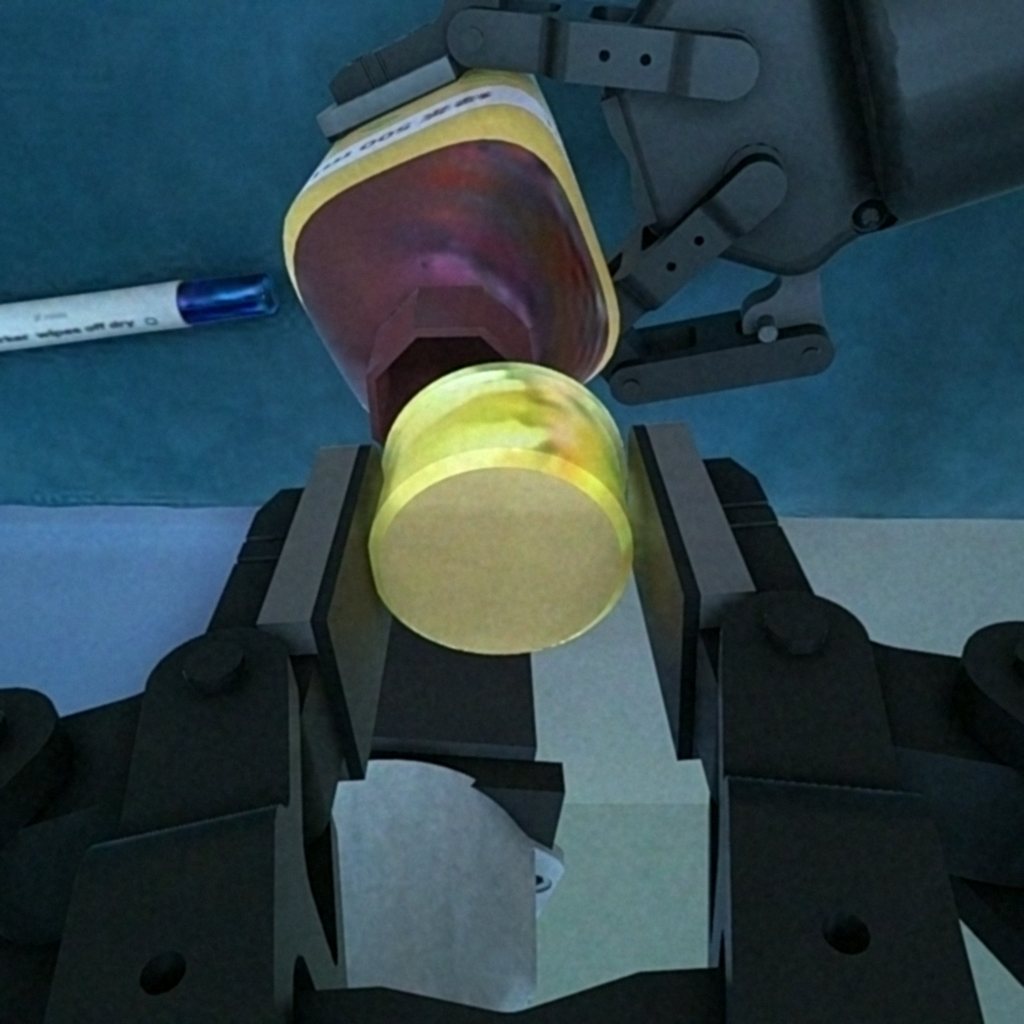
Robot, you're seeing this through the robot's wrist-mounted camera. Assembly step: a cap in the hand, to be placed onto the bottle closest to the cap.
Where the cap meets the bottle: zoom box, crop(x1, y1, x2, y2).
crop(240, 160, 740, 660)
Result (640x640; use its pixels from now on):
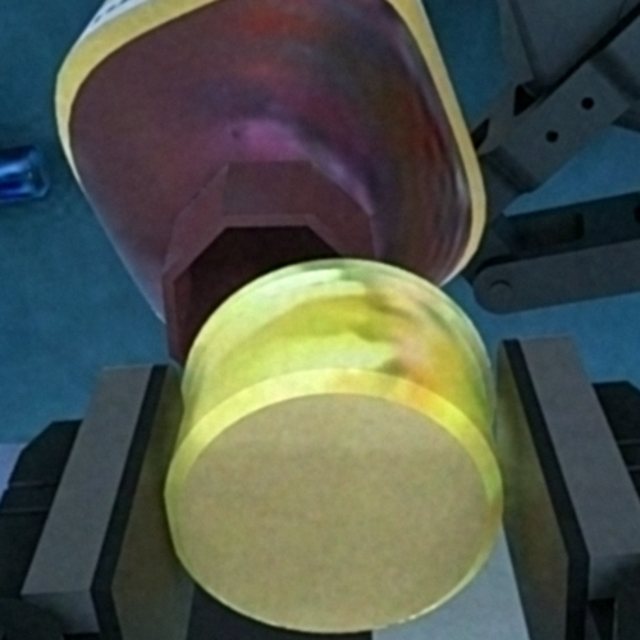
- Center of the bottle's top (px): (271, 316)
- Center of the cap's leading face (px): (338, 396)
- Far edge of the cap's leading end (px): (335, 520)
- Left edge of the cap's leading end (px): (184, 393)
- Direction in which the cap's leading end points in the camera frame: [-0.01, -0.55, 0.84]
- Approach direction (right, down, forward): [-0.03, -0.53, 0.85]
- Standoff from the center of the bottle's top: 19.3 mm
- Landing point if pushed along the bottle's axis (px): (334, 319)
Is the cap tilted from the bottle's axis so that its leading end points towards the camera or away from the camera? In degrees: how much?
Towards, 1 degree
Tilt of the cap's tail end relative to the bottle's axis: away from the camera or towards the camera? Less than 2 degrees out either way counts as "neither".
neither
